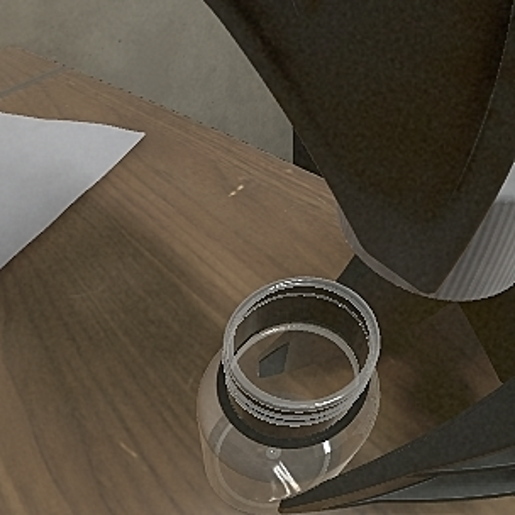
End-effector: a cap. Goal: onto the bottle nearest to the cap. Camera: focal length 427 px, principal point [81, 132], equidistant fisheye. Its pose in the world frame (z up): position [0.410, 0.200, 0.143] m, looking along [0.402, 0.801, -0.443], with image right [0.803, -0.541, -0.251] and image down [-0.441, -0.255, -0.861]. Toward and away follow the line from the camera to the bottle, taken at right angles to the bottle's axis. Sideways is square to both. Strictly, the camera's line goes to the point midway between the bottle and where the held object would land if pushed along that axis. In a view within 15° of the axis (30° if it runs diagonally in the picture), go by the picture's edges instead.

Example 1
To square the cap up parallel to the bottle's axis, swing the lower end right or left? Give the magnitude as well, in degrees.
0°
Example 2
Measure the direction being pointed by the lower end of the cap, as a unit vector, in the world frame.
[0.00, 0.00, -1.00]
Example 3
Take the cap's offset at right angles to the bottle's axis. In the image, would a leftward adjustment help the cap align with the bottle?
Yes
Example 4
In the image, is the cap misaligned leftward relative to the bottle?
No
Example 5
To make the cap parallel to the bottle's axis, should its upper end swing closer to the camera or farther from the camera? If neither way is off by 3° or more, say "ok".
ok
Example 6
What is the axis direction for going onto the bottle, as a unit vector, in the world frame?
[0.00, 0.00, -1.00]
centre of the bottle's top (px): [303, 335]
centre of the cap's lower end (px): [444, 210]
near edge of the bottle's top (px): [268, 404]
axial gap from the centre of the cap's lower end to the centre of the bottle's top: 29.1 mm
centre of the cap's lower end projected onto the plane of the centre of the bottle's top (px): [404, 319]
